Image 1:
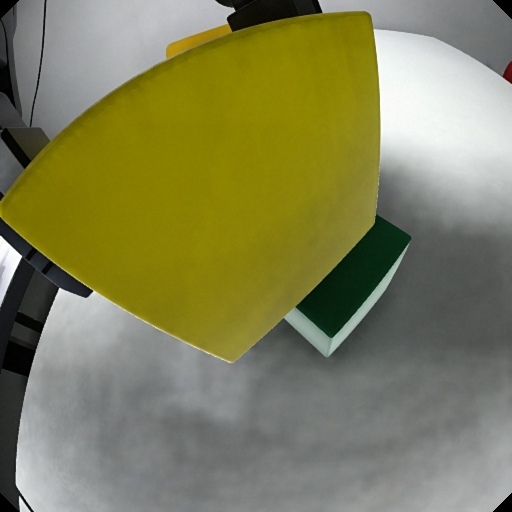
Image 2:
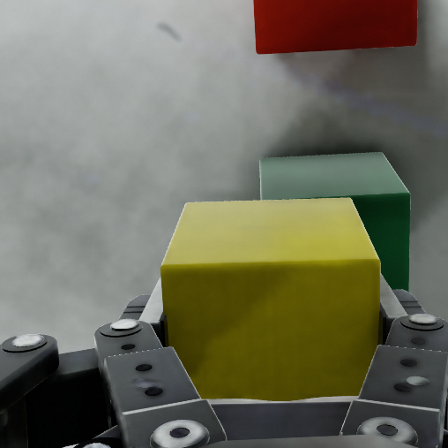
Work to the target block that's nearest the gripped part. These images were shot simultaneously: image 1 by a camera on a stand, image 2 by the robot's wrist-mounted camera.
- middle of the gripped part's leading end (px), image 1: (249, 237)
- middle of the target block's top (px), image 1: (324, 242)
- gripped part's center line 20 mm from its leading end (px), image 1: (221, 183)
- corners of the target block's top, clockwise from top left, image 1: (233, 250), (316, 179), (413, 236), (331, 339)
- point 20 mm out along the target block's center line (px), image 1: (323, 204)
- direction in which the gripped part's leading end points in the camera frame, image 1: [0.29, 0.55, 0.78]
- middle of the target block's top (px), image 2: (337, 265)
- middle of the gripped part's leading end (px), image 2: (270, 276)
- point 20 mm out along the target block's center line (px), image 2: (345, 294)
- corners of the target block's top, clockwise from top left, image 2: (260, 200), (412, 192), (409, 326), (267, 333)
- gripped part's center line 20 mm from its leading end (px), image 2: (271, 306)
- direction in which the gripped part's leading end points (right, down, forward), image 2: [0.01, -0.24, 0.97]
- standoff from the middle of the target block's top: 21 mm
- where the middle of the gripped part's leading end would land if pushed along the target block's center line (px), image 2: (268, 247)
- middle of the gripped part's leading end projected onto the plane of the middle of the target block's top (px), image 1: (265, 272)
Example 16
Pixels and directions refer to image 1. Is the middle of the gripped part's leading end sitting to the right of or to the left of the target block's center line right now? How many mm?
23 mm left
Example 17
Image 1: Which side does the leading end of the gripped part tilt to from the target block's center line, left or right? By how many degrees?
3 degrees right
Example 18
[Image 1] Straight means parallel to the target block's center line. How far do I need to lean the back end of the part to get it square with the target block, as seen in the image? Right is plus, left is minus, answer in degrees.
3°
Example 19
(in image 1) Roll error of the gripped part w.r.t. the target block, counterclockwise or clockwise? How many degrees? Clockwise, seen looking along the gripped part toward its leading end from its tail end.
1 degree clockwise
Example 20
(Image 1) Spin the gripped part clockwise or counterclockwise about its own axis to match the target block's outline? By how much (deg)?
1 degree counterclockwise
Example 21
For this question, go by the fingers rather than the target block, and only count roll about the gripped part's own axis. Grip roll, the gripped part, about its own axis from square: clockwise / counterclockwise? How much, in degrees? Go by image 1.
0 degrees
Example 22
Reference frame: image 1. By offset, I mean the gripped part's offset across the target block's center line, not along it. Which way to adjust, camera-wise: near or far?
Far.
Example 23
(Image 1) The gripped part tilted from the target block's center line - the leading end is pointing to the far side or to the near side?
near side
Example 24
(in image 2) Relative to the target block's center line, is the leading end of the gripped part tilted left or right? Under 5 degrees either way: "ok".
ok
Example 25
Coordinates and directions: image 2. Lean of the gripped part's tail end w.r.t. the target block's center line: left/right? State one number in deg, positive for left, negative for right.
0
